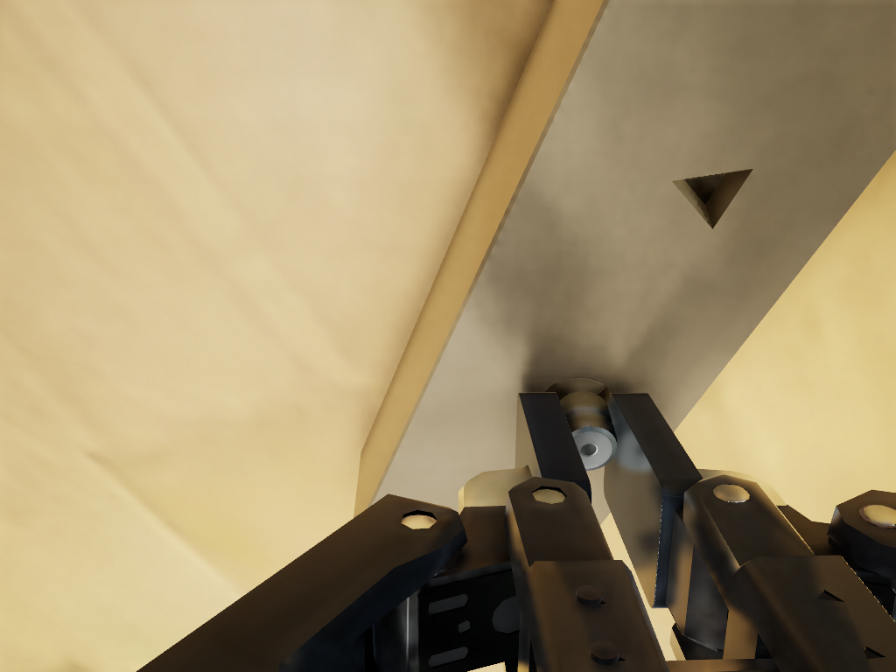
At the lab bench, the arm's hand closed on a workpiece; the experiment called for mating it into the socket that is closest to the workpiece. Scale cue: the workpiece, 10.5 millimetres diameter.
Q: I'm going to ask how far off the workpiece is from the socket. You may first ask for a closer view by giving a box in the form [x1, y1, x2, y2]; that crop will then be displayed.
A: [520, 350, 650, 480]
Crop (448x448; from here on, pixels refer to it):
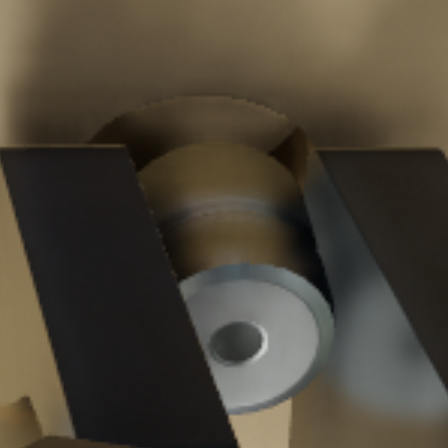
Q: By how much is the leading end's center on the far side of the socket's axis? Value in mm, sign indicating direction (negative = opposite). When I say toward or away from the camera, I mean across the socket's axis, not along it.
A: -0.2
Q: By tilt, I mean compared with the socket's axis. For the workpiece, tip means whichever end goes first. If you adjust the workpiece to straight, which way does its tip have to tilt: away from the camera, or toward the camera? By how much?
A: Toward the camera, 12 degrees
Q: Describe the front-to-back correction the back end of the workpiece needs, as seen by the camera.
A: Leaning away from the camera
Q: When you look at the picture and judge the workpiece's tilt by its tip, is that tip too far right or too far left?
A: The tip is too far left.
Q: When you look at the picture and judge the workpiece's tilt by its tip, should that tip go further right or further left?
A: The tip should go further right.
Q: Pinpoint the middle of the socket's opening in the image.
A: (194, 182)
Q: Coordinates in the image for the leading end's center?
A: (208, 217)
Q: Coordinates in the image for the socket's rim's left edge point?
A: (68, 194)
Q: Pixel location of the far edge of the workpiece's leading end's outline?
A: (217, 293)
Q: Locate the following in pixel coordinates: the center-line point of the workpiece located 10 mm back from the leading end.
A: (235, 332)
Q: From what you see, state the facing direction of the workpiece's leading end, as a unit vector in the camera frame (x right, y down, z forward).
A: [-0.02, -0.52, 0.85]
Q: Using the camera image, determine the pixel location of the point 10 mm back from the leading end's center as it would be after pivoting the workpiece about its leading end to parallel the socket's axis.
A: (223, 361)
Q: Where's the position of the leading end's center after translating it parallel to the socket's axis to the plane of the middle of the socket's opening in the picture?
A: (203, 179)
